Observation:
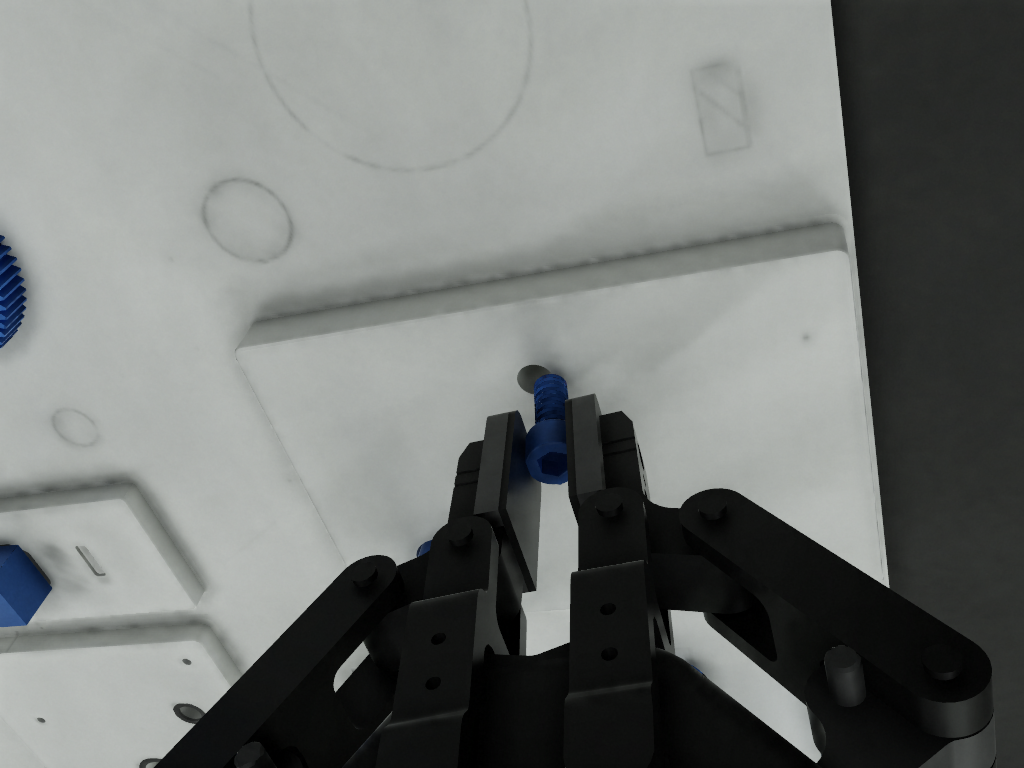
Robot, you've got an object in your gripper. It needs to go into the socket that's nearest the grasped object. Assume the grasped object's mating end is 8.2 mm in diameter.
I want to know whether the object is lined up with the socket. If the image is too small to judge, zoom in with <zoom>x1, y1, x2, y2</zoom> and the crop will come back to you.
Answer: <zoom>490, 350, 620, 480</zoom>
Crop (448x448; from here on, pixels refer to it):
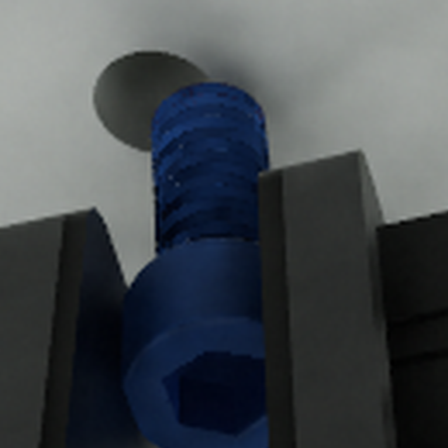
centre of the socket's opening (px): (156, 103)
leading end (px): (207, 123)
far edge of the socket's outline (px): (145, 152)
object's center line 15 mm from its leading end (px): (215, 259)
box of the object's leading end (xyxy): [149, 77, 265, 169]
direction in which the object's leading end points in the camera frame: [-0.01, -0.61, 0.80]
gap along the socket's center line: 0.002 m
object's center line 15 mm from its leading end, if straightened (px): (179, 257)
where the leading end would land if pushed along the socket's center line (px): (211, 105)
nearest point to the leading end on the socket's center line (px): (151, 121)
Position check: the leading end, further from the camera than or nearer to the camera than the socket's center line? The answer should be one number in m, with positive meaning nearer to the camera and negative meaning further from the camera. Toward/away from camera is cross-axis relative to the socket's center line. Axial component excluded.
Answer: 0.001
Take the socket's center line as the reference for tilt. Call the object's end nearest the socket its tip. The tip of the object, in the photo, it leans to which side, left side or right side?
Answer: left
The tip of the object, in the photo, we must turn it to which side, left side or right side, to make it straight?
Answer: right
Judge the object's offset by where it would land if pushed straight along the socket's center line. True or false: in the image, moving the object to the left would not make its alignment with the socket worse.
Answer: True
